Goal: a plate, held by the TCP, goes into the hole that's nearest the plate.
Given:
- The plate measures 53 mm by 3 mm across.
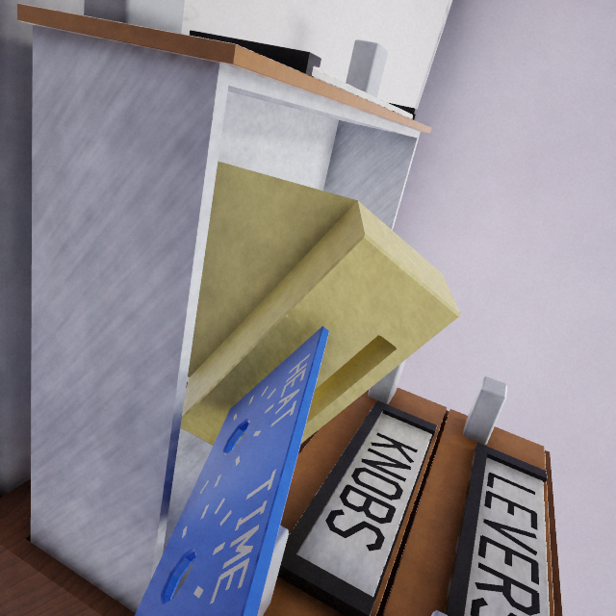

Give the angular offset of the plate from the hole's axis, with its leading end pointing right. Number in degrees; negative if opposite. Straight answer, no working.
9

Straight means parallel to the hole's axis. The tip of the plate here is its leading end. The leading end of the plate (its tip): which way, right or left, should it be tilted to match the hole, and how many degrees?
Left, 9°

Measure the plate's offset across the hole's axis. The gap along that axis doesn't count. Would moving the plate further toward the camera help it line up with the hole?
No

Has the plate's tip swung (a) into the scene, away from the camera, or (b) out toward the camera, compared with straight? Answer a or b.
a

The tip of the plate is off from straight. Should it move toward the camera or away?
toward
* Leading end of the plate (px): (276, 372)
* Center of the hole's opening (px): (330, 390)
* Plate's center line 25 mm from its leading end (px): (257, 423)
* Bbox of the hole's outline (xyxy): [270, 334, 397, 438]
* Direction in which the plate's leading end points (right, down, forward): [0.17, -0.50, 0.85]
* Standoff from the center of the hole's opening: 3.2 mm
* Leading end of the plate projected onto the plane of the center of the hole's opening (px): (276, 366)
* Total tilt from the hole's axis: 10 deg
